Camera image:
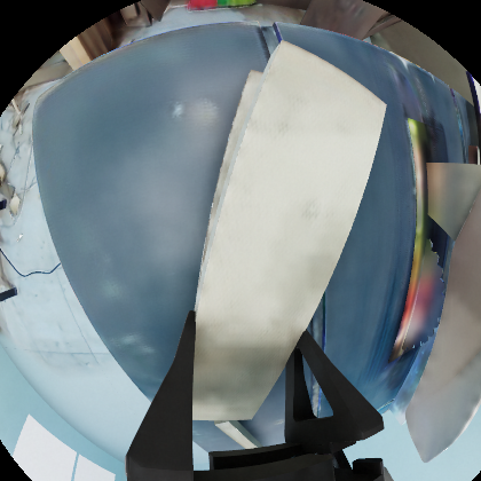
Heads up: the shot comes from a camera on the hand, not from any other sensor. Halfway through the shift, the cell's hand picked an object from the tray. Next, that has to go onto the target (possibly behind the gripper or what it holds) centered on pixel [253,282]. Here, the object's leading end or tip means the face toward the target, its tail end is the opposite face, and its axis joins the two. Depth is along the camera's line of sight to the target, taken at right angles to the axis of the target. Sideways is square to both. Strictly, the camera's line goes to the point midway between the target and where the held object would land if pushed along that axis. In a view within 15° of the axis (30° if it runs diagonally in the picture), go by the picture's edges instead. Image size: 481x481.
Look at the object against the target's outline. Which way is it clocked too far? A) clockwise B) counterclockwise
A
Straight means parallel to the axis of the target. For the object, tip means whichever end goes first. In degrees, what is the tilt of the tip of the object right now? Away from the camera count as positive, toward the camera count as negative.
-3°
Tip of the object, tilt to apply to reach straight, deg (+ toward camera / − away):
-3°
